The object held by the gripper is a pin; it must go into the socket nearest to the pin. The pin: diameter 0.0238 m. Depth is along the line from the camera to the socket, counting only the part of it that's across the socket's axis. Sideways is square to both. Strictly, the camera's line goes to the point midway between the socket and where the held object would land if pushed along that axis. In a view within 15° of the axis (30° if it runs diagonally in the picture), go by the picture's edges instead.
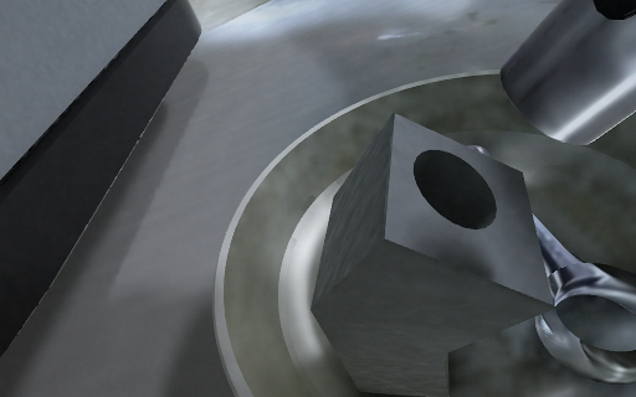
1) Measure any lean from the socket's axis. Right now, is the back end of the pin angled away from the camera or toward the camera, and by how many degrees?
Toward the camera, 4 degrees
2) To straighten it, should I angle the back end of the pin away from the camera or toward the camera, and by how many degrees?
Away from the camera, 4 degrees
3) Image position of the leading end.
(545, 103)
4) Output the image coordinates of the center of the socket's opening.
(455, 187)
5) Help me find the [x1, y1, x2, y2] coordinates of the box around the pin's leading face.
[496, 63, 592, 148]
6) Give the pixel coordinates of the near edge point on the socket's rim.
(432, 208)
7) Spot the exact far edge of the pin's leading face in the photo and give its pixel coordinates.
(562, 87)
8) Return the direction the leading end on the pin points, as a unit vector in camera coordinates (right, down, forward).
[-0.33, 0.52, 0.79]
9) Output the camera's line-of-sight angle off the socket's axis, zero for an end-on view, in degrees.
56 degrees
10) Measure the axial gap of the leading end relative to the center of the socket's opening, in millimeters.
30.1 mm
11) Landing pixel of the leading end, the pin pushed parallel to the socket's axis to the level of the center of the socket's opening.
(454, 185)
